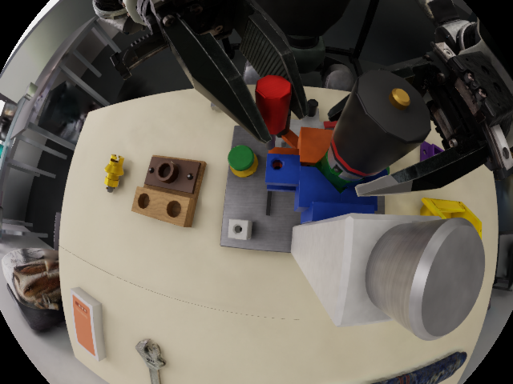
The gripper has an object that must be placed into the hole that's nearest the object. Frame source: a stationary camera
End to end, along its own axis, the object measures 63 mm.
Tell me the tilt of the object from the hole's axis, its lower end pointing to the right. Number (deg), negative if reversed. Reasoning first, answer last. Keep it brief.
Lower end at [269, 148]
50 mm back along its center line: [272, 104]
If it were straight, that would be at [264, 106]
The difference has a component of 8.2 px to the right
At about 2.15 px/mm, that's 8.2 / 2.15 = 3.8 mm
Its top leans asin(3.8 / 50) = 4° that way, so its lower end points to the left
Answer: -4

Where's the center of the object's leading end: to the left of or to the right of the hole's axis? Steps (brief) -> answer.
Lower end at [269, 148], hole at [277, 163]
Gap along the axis ≈ 7.5 mm
Pushed straight in, it lands at [269, 152]
Its miss has a component of 6.8 px to the left
Scale that way ≈ 1.38 px/mm
Offset = 6.8 / 1.38 = 4.9 mm
Answer: Left

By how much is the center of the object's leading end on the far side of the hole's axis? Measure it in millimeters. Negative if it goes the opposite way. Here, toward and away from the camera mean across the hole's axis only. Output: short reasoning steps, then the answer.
Lower end at [269, 148], hole at [277, 163]
Gap along the axis ≈ 7.5 mm
Pushed straight in, it lands at [269, 152]
Its miss has a component of 11.5 px further from the camera
Scale that way ≈ 1.28 px/mm
Offset = 11.5 / 1.28 = 9.0 mm
Answer: 9.0

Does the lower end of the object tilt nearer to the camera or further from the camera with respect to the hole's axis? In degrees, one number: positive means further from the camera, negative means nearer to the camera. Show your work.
Lower end at [269, 148]
50 mm back along its center line: [272, 104]
If it were straight, that would be at [264, 106]
The difference has a component of 1.8 px further from the camera
At about 1.67 px/mm, that's 1.8 / 1.67 = 1.1 mm
Its top leans asin(1.1 / 50) = 1° that way, so its lower end points nearer to the camera
Answer: -1

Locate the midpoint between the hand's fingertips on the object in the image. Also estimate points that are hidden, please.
[286, 124]

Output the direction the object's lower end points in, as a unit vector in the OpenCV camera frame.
[0.03, 0.22, 0.98]

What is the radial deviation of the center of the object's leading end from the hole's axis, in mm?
10.2 mm
